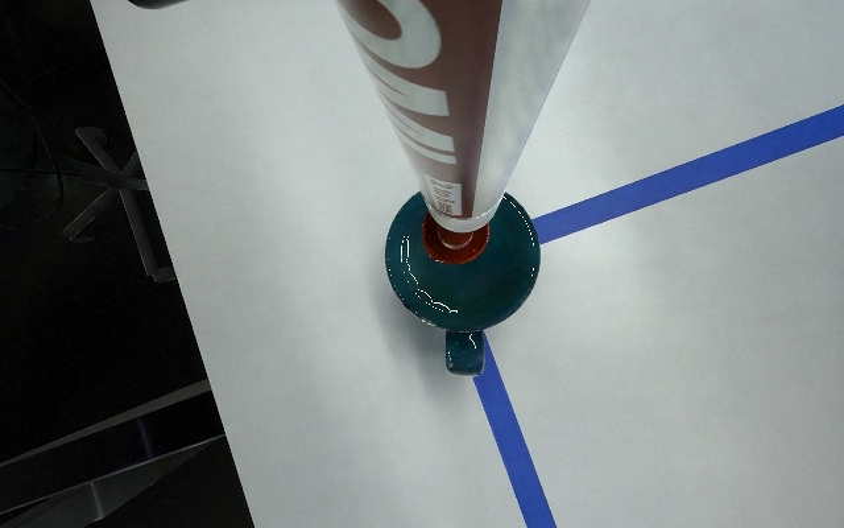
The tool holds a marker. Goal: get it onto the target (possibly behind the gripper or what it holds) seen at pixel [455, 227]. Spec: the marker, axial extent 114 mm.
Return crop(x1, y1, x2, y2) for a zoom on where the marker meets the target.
crop(370, 100, 530, 260)
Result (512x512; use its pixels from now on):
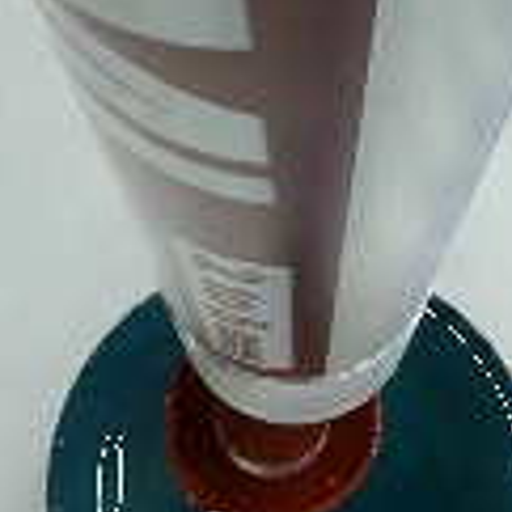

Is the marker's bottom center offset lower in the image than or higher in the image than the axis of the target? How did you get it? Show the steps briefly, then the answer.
Bottom at (295,311), target at (272,407)
Gap along the axis ≈ 1.7 mm
Pushed straight on, it lands at (295,316)
Its miss has a component of 90.8 px up in the image
Scale that way ≈ 12.55 px/mm
Offset = 90.8 / 12.55 = 7.2 mm
=> Higher

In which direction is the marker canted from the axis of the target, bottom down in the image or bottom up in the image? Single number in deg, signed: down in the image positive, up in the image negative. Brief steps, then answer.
Bottom at (295,311)
30 mm back along its center line: (295,160)
If it were straight, that would be at (305,169)
The difference has a component of 9.5 px up in the image
At about 19.93 px/mm, that's 9.5 / 19.93 = 0.5 mm
Its rear end leans asin(0.5 / 30) = 1° that way, so its bottom points down in the image
=> 1

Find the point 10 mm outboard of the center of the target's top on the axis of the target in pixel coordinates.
(271,387)

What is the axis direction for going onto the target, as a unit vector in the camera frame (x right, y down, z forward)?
[0.11, 0.04, 0.99]

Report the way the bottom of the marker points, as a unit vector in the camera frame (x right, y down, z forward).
[0.12, 0.05, 0.99]
